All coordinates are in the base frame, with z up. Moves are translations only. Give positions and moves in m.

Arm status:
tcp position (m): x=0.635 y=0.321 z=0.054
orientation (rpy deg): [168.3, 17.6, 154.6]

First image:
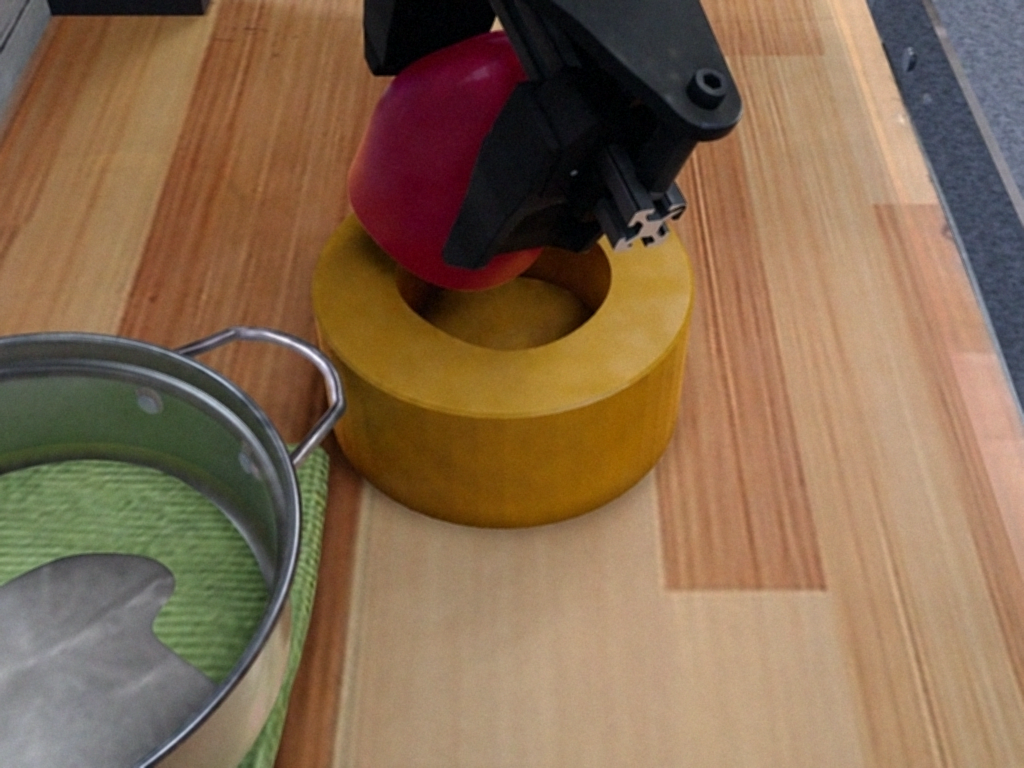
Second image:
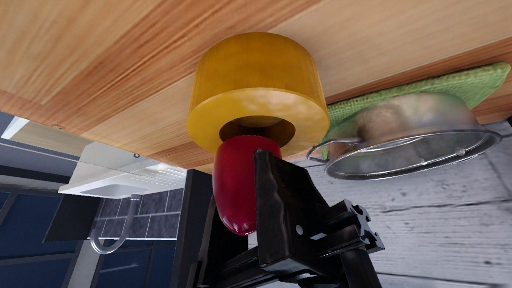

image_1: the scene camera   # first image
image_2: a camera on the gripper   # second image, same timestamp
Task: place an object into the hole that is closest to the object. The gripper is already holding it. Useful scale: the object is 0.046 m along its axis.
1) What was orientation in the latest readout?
[168.3, 17.6, 154.6]
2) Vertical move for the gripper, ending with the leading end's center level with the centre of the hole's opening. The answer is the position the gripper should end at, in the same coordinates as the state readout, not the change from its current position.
x=0.635 y=0.321 z=0.046
